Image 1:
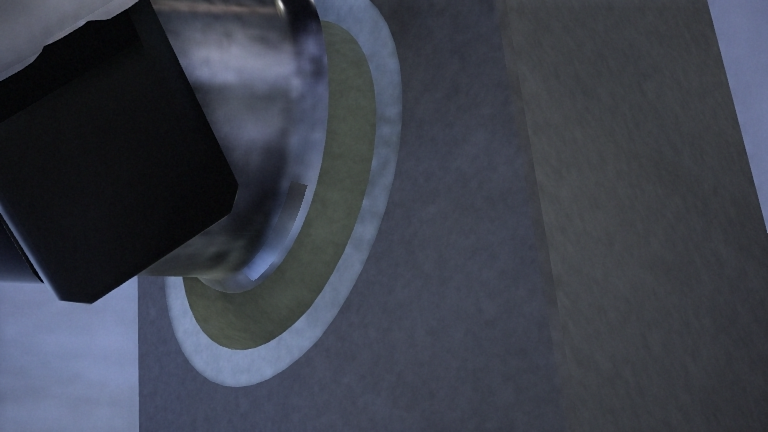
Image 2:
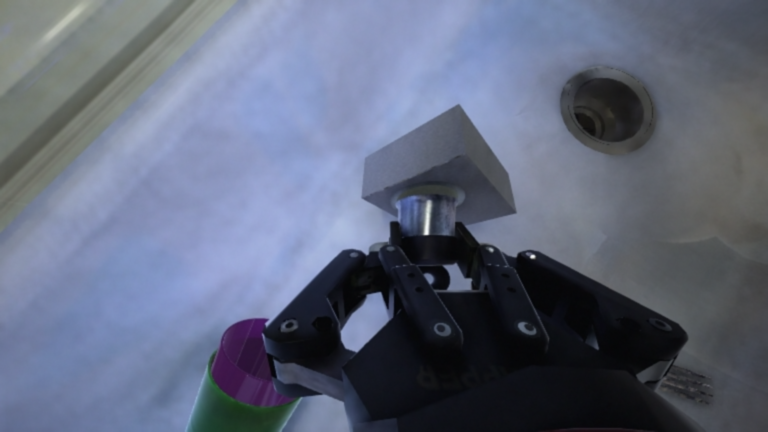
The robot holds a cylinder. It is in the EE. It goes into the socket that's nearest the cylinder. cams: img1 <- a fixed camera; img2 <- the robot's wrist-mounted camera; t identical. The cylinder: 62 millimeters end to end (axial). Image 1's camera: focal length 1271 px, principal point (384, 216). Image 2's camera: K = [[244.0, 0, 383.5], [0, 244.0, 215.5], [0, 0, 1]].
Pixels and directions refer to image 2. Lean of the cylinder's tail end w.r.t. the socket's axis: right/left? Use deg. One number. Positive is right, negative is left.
-1
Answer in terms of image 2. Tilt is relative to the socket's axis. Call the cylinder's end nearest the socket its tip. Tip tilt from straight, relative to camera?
11° toward the camera.
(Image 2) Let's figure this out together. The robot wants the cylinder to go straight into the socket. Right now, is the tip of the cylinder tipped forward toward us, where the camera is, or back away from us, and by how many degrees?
Forward toward us, 11 degrees.
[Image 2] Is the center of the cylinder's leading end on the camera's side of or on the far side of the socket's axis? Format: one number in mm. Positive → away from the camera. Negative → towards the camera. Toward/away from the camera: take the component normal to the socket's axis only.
-6
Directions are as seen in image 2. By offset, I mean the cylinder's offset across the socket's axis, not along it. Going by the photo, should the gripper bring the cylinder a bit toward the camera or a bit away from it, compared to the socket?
A bit away from the camera, 6 mm.
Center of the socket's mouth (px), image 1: (268, 182)
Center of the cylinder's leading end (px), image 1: (242, 124)
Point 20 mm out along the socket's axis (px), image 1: (124, 144)
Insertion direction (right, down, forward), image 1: [0.79, 0.21, 0.58]
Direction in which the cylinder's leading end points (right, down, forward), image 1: [0.83, 0.02, 0.55]
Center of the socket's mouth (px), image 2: (426, 201)
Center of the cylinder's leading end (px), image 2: (426, 203)
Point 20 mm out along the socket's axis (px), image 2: (427, 226)
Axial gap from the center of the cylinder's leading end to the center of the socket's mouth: 5 mm
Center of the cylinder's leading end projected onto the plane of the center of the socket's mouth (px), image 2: (426, 196)
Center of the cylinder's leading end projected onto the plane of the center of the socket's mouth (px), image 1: (278, 135)
